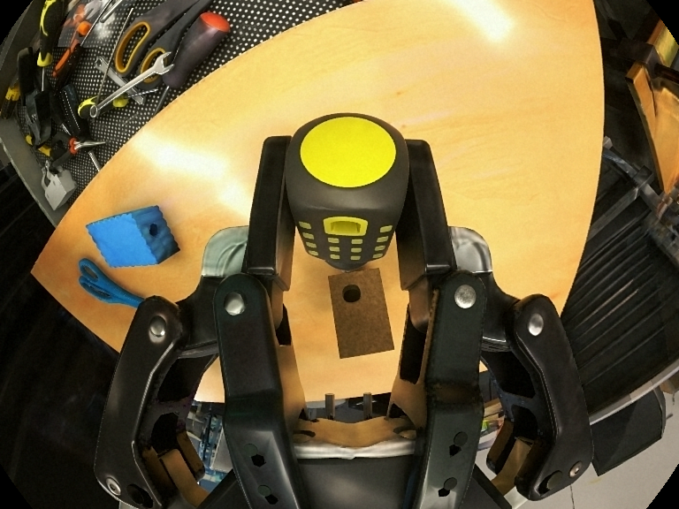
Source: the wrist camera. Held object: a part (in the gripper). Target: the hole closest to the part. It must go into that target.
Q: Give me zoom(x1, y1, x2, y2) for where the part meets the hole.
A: zoom(290, 220, 390, 320)
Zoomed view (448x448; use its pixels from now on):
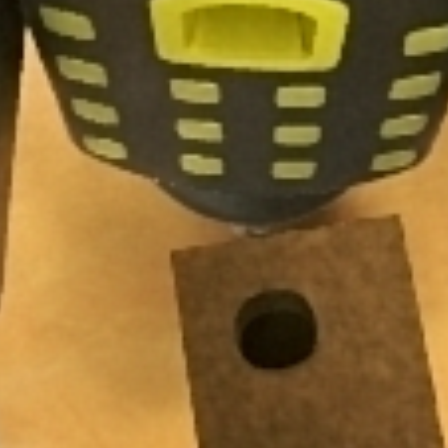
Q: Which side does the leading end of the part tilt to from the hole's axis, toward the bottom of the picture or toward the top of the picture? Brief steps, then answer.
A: Leading end at [250, 226]
50 mm back along its center line: [256, 58]
If it were straight, that would be at [219, 42]
The difference has a component of 16.3 px toward the bottom of the picture
At about 10.8 px/mm, that's 16.3 / 10.8 = 1.5 mm
Its tail end leans asin(1.5 / 50) = 2° that way, so its leading end points toward the top of the picture
Final answer: up
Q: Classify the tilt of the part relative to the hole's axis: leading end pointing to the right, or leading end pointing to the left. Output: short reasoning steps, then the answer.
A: Leading end at [250, 226]
50 mm back along its center line: [256, 58]
If it were straight, that would be at [219, 42]
The difference has a component of 36.8 px to the right
At about 12.02 px/mm, that's 36.8 / 12.02 = 3.1 mm
Its tail end leans asin(3.1 / 50) = 4° that way, so its leading end points to the left
Final answer: left
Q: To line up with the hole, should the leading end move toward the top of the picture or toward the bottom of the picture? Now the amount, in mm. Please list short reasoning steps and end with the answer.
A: Leading end at [250, 226], hole at [276, 329]
Gap along the axis ≈ 26.7 mm
Pushed straight in, it lands at [260, 284]
Its miss has a component of 45.9 px toward the top of the picture
Scale that way ≈ 6.87 px/mm
Offset = 45.9 / 6.87 = 6.7 mm
Final answer: 6.7 mm down
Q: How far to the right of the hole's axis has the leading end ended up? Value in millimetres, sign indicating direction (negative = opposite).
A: -2.2
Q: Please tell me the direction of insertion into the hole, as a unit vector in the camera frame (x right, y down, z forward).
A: [0.07, 0.36, 0.93]
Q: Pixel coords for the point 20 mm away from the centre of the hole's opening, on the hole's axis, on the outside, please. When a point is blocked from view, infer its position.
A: [271, 293]
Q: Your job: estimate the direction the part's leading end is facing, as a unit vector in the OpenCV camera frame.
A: [0.01, 0.33, 0.94]
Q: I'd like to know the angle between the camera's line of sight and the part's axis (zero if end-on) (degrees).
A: 16
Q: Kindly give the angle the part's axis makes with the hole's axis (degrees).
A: 4
